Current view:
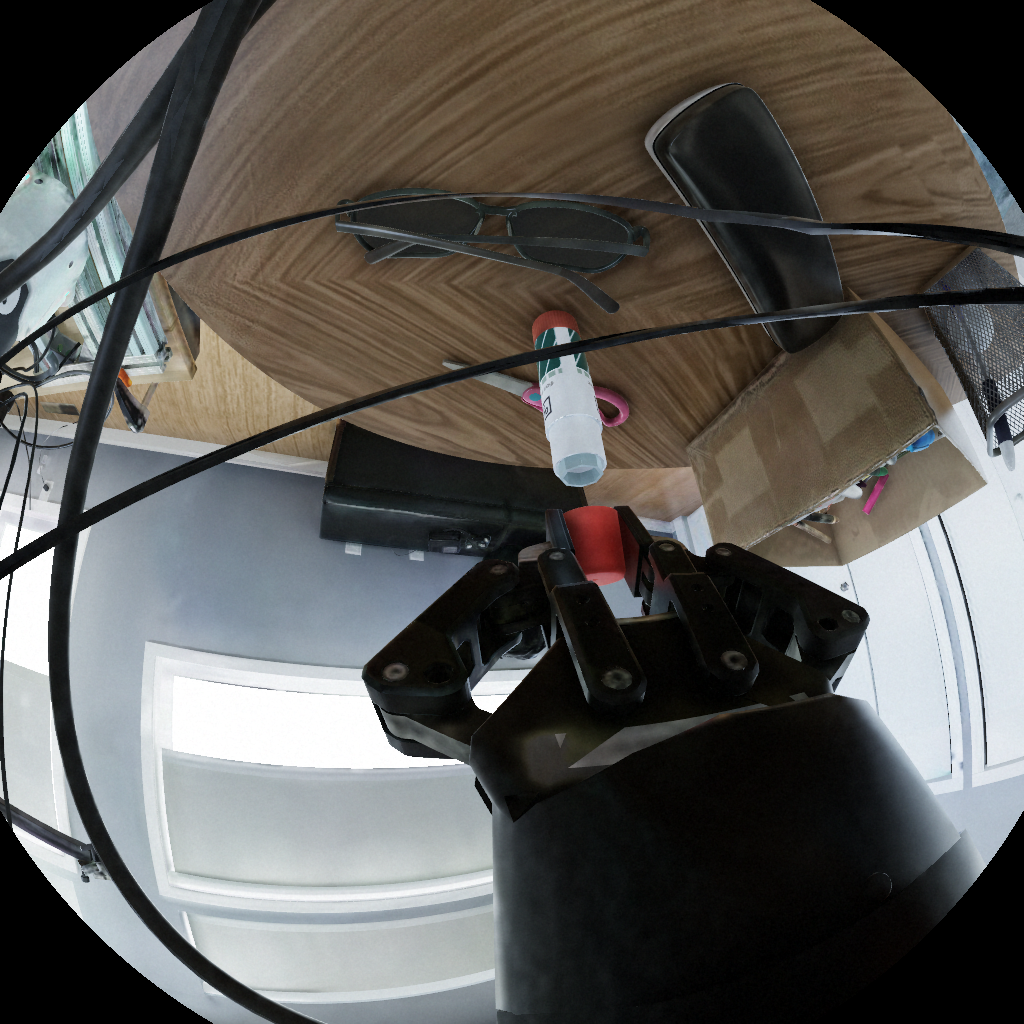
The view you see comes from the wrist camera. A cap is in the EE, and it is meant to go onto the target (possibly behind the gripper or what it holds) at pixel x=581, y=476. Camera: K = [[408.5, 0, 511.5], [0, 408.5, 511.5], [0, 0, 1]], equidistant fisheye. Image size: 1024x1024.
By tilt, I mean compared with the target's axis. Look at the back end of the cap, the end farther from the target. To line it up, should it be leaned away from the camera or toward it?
Toward it
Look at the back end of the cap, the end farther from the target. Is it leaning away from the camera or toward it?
Away
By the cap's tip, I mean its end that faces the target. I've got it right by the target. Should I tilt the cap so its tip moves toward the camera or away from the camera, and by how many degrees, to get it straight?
Tip away from the camera, 2°
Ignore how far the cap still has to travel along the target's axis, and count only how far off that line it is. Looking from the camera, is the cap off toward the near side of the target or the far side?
Far side
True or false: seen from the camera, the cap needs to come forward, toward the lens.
True
